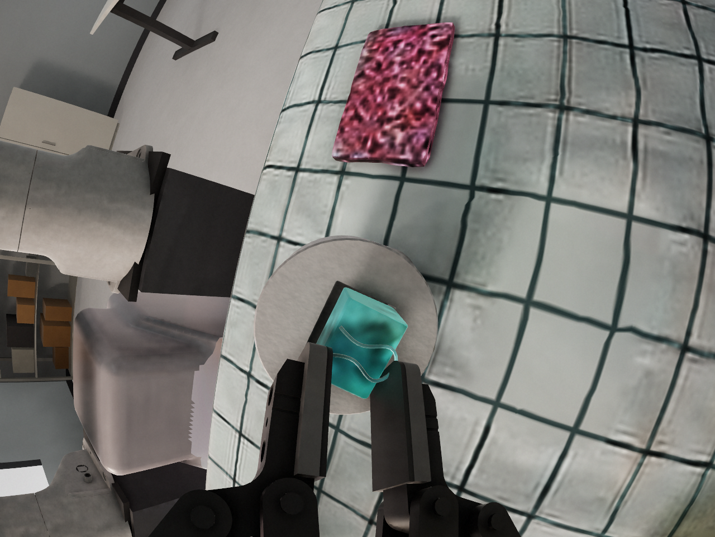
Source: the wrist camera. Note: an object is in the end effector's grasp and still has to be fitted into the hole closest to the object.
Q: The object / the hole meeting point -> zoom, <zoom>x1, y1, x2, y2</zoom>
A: <zoom>270, 210, 460, 400</zoom>
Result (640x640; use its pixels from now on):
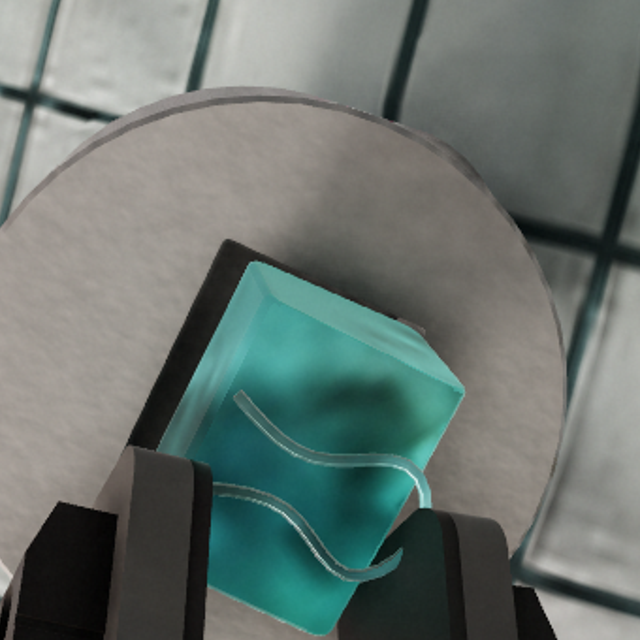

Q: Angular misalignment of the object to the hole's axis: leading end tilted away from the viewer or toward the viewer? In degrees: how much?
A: toward, 6°

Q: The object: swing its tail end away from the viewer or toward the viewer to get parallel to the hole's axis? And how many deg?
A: toward, 6°

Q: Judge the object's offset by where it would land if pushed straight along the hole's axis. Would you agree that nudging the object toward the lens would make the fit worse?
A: Yes

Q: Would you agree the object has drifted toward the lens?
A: Yes
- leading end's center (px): (274, 409)
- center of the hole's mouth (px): (262, 417)
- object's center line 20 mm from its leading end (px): (309, 495)
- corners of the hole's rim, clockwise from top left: (225, 236), (428, 330), (297, 581), (99, 500)
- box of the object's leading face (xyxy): [134, 255, 415, 548]
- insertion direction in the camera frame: [-0.10, -0.13, 0.99]
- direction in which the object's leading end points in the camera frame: [-0.17, -0.21, 0.96]
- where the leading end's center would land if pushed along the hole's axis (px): (272, 404)
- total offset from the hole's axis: 1.8 mm
